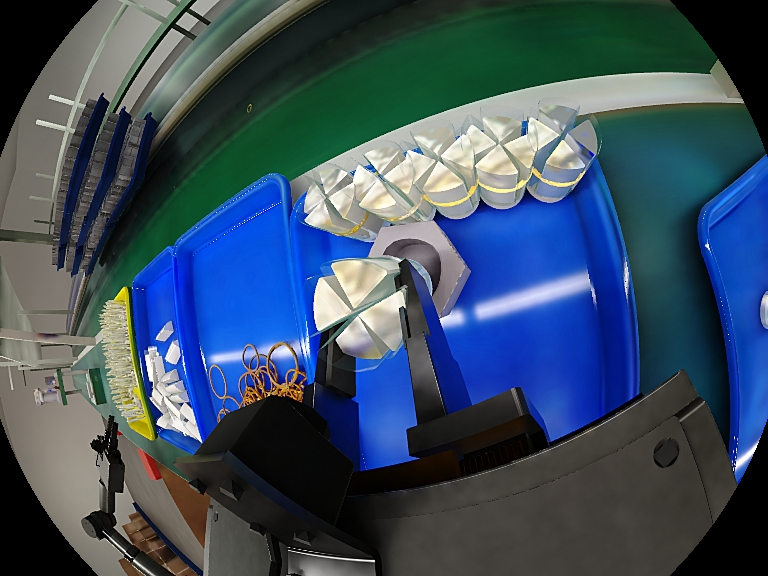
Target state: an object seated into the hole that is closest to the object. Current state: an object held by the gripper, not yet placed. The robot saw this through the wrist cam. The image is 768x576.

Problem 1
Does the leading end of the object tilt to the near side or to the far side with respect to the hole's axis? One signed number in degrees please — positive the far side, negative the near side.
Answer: 5
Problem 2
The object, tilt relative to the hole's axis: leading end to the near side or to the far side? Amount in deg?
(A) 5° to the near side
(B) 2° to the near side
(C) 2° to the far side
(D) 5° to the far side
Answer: D
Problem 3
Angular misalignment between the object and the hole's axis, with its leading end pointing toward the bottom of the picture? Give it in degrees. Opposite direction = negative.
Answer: -9
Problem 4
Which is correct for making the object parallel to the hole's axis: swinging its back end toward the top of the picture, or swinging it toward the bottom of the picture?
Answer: up
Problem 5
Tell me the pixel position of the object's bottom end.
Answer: (403, 287)
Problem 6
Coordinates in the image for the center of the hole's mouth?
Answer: (408, 270)
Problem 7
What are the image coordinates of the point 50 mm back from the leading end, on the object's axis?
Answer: (373, 303)
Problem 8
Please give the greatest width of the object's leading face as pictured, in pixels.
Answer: 59 px
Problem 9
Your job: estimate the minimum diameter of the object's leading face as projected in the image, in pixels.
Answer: 56 px
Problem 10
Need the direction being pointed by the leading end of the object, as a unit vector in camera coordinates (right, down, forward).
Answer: [0.33, -0.14, 0.93]
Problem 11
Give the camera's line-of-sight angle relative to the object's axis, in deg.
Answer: 17°
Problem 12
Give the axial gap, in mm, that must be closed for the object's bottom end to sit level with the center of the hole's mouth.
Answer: 8 mm
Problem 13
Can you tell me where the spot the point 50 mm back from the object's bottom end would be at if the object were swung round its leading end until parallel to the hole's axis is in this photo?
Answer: (366, 285)
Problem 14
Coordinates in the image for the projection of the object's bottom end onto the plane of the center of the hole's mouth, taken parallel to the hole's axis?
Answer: (407, 288)
